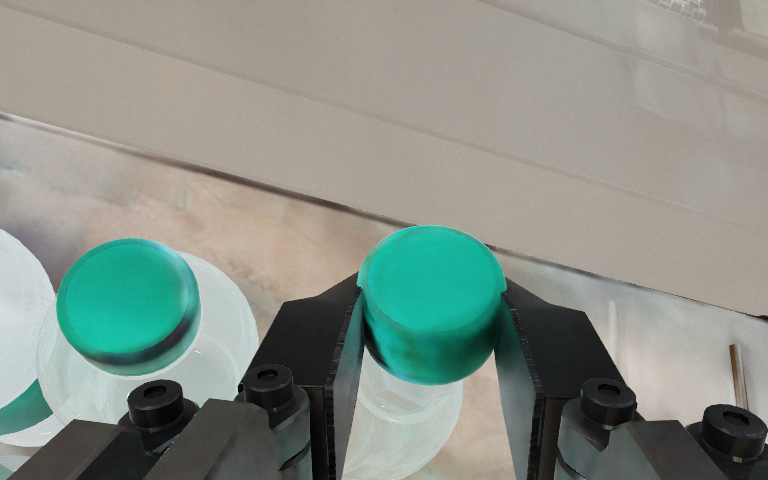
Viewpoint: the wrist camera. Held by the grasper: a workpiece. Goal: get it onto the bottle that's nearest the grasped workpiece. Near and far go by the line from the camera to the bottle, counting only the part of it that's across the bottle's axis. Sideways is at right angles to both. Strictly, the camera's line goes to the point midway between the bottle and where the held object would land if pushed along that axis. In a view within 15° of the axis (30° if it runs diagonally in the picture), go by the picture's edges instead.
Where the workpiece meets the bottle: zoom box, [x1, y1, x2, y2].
[270, 170, 500, 400]
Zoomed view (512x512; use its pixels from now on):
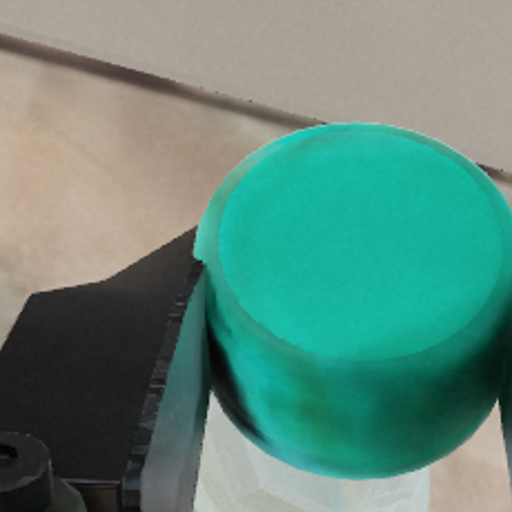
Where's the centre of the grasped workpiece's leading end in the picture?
(353, 340)
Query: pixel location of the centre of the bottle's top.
(338, 412)
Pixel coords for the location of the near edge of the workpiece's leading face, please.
(228, 421)
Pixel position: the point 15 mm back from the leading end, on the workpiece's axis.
(358, 254)
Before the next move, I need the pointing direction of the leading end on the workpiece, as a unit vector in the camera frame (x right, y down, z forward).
[0.03, 0.64, 0.77]
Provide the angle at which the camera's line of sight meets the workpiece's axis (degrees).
32°
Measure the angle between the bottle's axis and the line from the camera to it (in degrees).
22°
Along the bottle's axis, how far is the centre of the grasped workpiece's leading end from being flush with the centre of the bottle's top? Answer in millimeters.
20.1 mm
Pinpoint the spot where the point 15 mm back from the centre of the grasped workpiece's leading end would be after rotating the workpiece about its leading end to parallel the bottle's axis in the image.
(409, 302)
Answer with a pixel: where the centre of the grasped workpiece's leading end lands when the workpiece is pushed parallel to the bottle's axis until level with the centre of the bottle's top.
(294, 380)
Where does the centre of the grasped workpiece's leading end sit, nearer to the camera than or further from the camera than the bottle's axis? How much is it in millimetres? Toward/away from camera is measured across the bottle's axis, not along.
Nearer, 2.6 mm
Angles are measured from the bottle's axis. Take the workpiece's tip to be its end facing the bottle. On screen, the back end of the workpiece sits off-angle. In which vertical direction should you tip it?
Down
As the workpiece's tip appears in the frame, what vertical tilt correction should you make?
Tip tilted up
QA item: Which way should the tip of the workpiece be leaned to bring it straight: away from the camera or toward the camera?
The tip should be leaned 5° toward the camera.
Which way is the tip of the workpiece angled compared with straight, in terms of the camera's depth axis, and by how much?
Away from the camera, 5°
